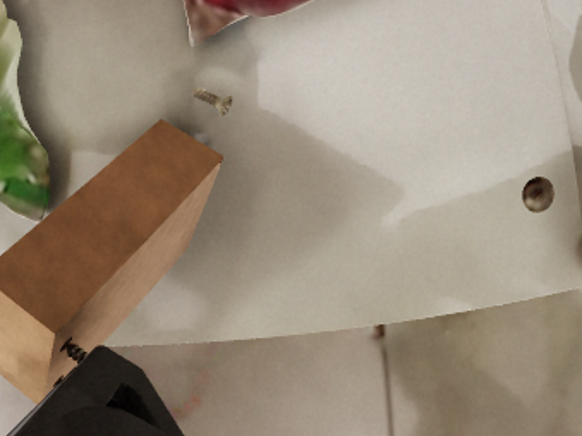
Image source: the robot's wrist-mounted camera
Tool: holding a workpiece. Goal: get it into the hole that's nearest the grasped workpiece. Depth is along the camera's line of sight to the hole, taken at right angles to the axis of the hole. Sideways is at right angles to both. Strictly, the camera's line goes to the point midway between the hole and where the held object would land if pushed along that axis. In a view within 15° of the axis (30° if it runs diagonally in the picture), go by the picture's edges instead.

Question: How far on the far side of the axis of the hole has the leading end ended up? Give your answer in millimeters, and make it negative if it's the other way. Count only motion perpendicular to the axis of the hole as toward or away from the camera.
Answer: -1.6
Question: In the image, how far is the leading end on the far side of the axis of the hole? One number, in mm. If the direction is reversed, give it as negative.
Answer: -1.6
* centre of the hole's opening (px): x=66, y=344
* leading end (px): x=67, y=345
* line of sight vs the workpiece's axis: 77 degrees
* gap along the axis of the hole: 0.9 mm
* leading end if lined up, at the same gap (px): x=68, y=346
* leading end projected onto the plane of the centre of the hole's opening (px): x=64, y=343
